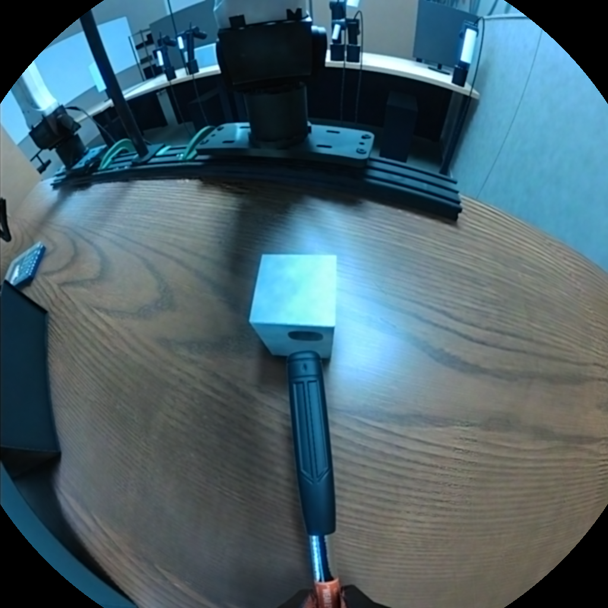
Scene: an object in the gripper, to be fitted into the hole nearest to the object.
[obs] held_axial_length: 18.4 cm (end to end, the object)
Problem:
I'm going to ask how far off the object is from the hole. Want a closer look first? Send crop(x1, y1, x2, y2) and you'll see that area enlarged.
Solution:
crop(180, 280, 410, 510)
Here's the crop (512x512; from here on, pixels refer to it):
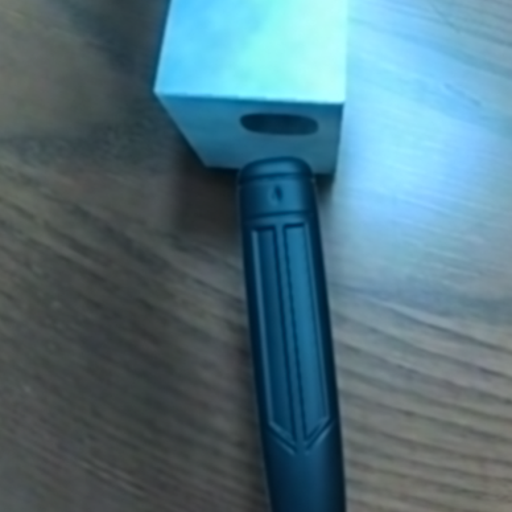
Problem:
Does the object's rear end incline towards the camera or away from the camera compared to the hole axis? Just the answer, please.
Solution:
Towards
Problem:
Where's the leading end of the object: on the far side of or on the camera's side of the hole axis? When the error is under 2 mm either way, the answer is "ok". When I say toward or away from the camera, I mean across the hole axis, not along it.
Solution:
Camera's side
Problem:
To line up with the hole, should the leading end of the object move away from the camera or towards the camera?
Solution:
Away
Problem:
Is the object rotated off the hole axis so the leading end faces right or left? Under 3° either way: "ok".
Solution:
Left
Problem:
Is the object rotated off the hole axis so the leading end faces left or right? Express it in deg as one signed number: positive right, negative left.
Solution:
-9.4
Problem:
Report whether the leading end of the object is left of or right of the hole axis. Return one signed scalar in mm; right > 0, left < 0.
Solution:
-0.5
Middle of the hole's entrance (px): (279, 124)
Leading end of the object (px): (274, 161)
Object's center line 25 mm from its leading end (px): (285, 279)
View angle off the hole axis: 70.7°
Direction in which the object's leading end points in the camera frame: [-0.09, -0.83, 0.55]
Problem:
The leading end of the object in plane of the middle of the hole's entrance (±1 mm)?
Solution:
No
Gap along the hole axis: 12.2 mm
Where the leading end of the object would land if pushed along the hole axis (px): (278, 107)
